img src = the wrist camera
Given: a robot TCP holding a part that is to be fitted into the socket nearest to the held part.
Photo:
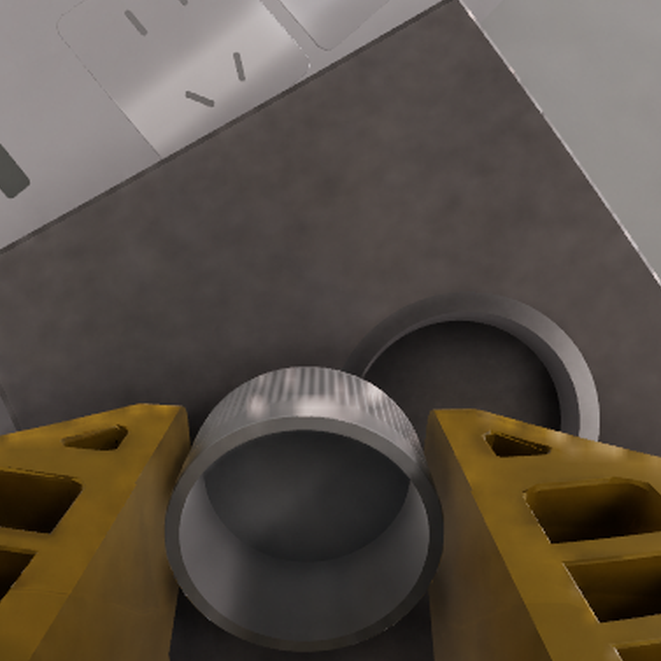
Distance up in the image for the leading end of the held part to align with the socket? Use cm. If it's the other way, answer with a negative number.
0.47
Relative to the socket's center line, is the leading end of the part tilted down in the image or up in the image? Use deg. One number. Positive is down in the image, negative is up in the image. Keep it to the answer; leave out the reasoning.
-18
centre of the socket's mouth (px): (465, 425)
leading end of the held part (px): (307, 469)
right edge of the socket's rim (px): (579, 416)
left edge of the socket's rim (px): (348, 429)
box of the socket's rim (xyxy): [348, 312, 579, 537]
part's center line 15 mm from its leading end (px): (304, 522)
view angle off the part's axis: 22°
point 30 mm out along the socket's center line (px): (498, 432)
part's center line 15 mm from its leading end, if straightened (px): (295, 480)
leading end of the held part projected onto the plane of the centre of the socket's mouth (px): (311, 466)
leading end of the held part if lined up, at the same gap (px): (471, 426)
